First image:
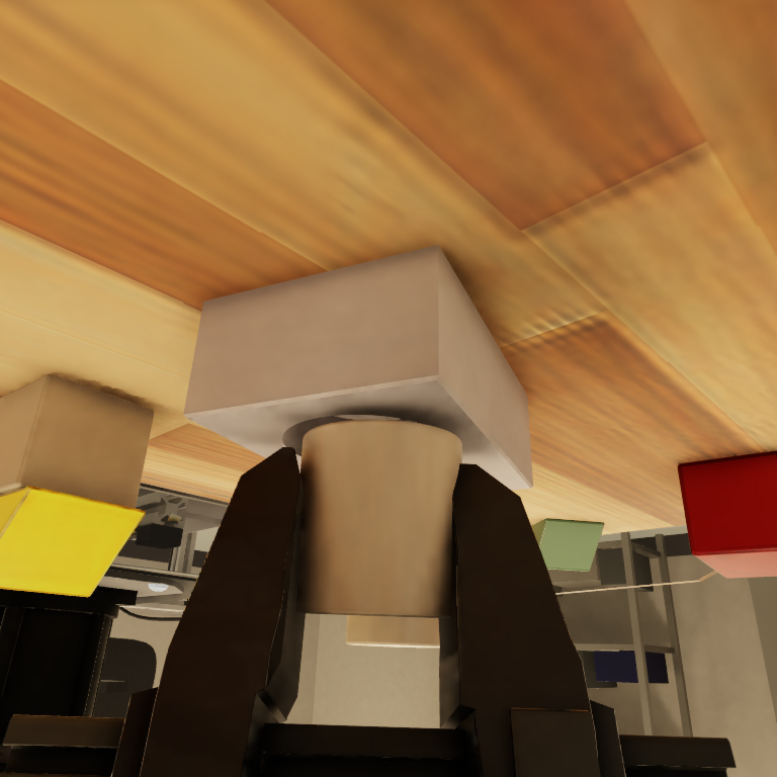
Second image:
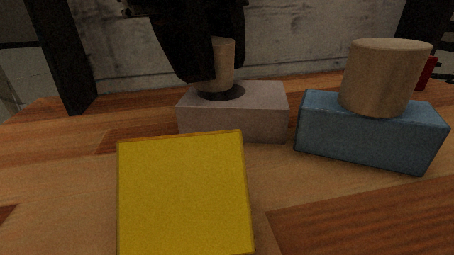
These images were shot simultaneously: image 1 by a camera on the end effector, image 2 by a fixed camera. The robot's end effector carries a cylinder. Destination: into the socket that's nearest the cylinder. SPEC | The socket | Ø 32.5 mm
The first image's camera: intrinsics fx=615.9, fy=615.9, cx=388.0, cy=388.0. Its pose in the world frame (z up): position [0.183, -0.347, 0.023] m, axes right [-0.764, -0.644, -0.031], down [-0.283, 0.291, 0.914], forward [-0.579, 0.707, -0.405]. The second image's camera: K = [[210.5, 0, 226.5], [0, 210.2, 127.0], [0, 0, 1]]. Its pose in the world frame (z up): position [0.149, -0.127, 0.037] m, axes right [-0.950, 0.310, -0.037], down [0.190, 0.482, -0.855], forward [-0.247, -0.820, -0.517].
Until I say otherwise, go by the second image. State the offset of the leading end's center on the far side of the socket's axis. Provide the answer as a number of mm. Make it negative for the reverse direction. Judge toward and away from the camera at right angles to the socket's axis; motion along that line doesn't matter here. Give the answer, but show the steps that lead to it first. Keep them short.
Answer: The second image: leading end at (212, 84), socket at (221, 91)
The first image: leading end at (382, 441), socket at (366, 445)
Let g be the gap along the axis, d the offset away from the second image's camera, and s the offset to the right in the second image
s ≈ -5.5 mm
In the second image it looks 4.9 mm out along the axis: 0.93 g + 0.36 d + 0.01 s = 4.9
In the first image it looks 2.8 mm across the axis (right is positive): 0.79 d + 0.62 s = 2.8
Solving: g = 2.3 mm, d = 7.9 mm
So: 7.9

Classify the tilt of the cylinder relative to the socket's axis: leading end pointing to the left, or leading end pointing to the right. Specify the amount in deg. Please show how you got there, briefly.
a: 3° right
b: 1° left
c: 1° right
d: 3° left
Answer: Leading end at (212, 84)
20 mm back along its center line: (212, 55)
If it were straight, that would be at (210, 54)
The difference has a component of 1.8 px to the right
At about 1.55 px/mm, that's 1.8 / 1.55 = 1.2 mm
Its rear end leans asin(1.2 / 20) = 3° that way, so its leading end points to the left
So: d

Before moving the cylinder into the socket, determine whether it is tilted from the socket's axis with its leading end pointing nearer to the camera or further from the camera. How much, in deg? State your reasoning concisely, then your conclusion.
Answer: If it were straight, the cylinder would be seen about 71° from end-on
It's seen about 68° from end-on
Its rear end leans 71 - 68 = 3° nearer to the camera, so its leading end points further from the camera
So: 3° further

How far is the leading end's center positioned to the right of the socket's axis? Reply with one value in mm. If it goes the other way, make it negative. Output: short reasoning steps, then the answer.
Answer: Leading end at (212, 84), socket at (221, 91)
Gap along the axis ≈ 2.2 mm
Pushed straight in, it lands at (213, 87)
Its miss has a component of 8.1 px to the left
Scale that way ≈ 1.46 px/mm
Offset = 8.1 / 1.46 = 5.5 mm
So: -5.5
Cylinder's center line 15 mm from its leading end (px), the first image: (379, 526)
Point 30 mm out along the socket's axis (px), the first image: (358, 608)
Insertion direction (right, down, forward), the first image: [0.03, -0.91, 0.40]
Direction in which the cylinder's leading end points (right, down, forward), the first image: [0.03, -0.94, 0.34]
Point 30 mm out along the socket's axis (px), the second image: (218, 43)
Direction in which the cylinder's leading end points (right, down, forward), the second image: [-0.02, 0.84, 0.55]
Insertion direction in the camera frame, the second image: [0.04, 0.86, 0.52]
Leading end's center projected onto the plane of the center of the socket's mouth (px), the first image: (382, 429)

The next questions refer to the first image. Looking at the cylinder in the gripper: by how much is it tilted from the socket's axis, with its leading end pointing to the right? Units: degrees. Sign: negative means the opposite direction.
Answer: 0
